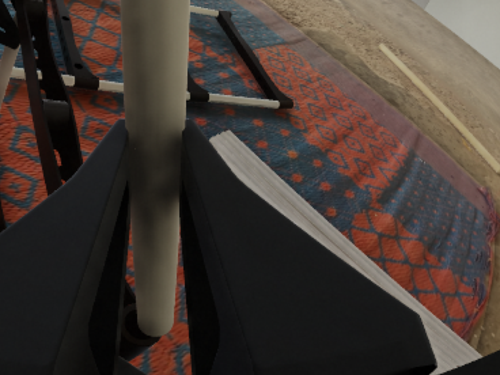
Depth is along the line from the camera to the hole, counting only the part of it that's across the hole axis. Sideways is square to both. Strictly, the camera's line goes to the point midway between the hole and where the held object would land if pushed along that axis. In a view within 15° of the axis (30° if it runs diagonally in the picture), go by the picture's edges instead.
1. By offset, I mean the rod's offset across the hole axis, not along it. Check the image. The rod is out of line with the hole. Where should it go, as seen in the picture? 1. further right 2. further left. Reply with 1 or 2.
2
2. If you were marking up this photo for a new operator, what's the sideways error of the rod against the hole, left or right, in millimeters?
Right, 3.0 mm
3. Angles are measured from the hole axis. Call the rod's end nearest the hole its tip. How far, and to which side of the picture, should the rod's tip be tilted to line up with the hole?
18° to the left
